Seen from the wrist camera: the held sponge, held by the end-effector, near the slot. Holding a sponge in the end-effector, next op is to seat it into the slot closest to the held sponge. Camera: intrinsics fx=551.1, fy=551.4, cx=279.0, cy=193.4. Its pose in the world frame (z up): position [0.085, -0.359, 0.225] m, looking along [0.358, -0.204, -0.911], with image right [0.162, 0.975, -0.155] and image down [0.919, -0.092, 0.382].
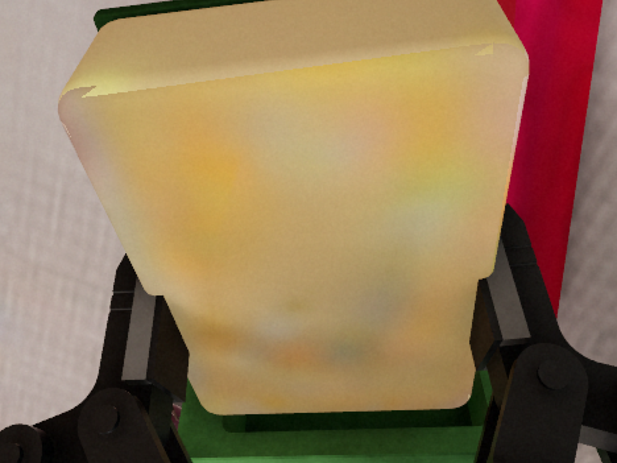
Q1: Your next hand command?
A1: Move the sponge 4.6 mm right. Then slide it straight in.
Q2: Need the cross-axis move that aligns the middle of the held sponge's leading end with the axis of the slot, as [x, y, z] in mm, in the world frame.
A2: [0.1, 4.6, -0.5]
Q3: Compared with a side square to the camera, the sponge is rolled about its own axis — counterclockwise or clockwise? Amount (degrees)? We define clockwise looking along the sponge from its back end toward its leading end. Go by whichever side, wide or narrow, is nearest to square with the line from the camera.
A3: 6 degrees clockwise
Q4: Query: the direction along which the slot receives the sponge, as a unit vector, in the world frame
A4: [0.94, -0.05, -0.34]
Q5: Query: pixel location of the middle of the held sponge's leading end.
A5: (332,364)
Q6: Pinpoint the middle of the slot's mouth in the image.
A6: (349,375)
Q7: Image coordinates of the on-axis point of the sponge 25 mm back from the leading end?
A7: (324,315)
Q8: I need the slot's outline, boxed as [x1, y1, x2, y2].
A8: [220, 322, 492, 432]
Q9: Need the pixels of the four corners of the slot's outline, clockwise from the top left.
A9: (232,334), (466,322), (492,425), (220,432)
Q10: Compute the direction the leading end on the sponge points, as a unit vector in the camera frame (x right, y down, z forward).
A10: [0.14, 0.73, 0.67]
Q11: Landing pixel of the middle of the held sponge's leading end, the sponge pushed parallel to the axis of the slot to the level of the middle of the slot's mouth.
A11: (334,376)
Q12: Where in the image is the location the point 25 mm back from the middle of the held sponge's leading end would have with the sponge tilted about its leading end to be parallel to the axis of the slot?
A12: (323,314)
